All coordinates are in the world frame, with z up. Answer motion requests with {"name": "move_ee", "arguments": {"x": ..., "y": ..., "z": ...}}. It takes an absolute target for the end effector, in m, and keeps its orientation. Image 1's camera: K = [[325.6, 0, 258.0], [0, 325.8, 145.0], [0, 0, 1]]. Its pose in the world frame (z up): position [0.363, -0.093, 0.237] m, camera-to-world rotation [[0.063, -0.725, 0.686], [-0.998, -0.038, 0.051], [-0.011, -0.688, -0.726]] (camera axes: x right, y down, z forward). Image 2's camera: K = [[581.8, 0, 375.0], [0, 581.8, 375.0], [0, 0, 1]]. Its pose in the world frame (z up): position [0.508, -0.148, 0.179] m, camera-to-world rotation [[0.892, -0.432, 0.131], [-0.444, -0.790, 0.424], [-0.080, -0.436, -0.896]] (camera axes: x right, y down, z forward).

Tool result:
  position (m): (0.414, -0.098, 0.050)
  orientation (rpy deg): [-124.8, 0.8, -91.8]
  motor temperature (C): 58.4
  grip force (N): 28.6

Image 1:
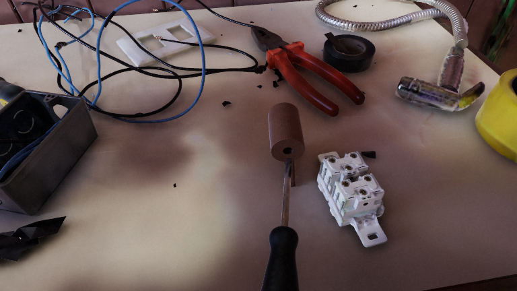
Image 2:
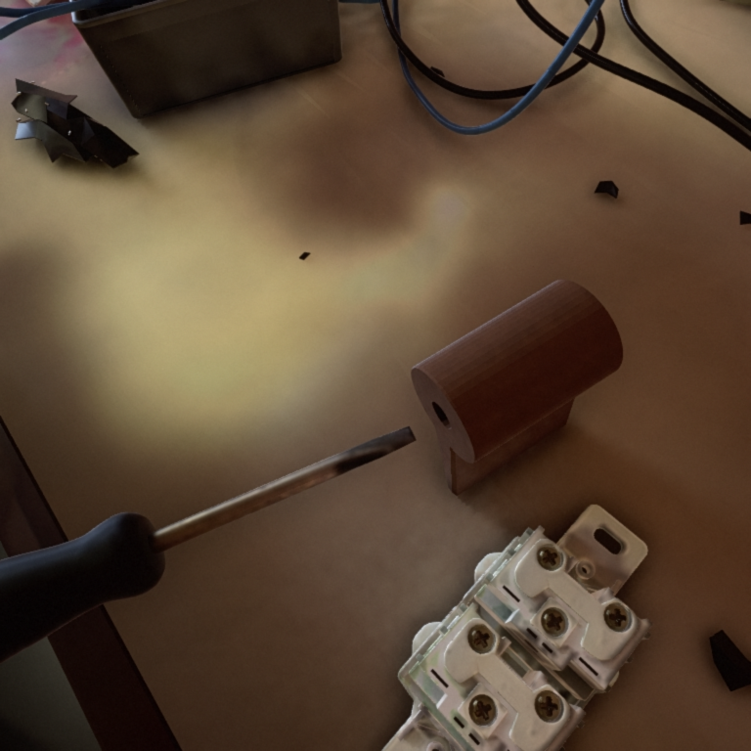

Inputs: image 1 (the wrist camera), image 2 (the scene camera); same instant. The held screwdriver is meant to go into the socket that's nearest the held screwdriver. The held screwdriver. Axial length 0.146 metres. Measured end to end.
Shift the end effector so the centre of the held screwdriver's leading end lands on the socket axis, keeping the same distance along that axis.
{"name": "move_ee", "arguments": {"x": 0.414, "y": -0.098, "z": 0.050}}
